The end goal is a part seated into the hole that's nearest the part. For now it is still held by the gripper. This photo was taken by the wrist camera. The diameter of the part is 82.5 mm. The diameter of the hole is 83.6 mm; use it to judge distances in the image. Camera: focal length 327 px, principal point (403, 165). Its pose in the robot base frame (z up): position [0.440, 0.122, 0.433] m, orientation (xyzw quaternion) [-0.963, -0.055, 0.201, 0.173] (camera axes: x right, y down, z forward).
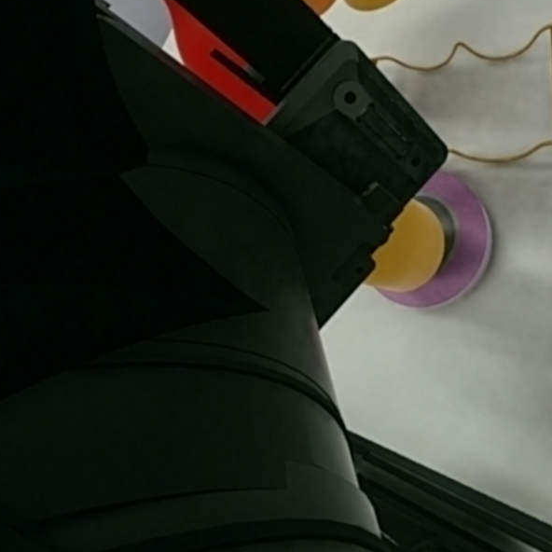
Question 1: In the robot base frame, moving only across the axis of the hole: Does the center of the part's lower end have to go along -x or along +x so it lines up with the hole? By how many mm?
6.7 mm -x

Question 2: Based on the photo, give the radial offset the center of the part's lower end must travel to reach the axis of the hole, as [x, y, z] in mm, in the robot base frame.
[-6.7, 18.9, 0.0]

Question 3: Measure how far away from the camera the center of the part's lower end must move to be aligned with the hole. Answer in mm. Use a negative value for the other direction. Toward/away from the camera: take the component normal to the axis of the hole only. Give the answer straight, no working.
11.5

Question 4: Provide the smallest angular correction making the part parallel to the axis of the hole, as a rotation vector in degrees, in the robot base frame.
[0, 1, 0]
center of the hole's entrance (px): (417, 232)
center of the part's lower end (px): (401, 243)
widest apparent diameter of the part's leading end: 92 px
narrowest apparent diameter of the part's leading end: 82 px
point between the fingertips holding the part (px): (262, 178)
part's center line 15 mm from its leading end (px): (394, 241)
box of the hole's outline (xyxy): [382, 195, 454, 272]
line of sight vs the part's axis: 25°
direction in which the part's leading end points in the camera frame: [0.38, 0.36, 0.85]
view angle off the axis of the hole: 22°

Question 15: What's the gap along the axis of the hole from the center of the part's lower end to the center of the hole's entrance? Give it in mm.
Can't tell exactly at this size: probably 30 to 67 mm. A closer look would settle it.
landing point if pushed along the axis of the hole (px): (420, 251)
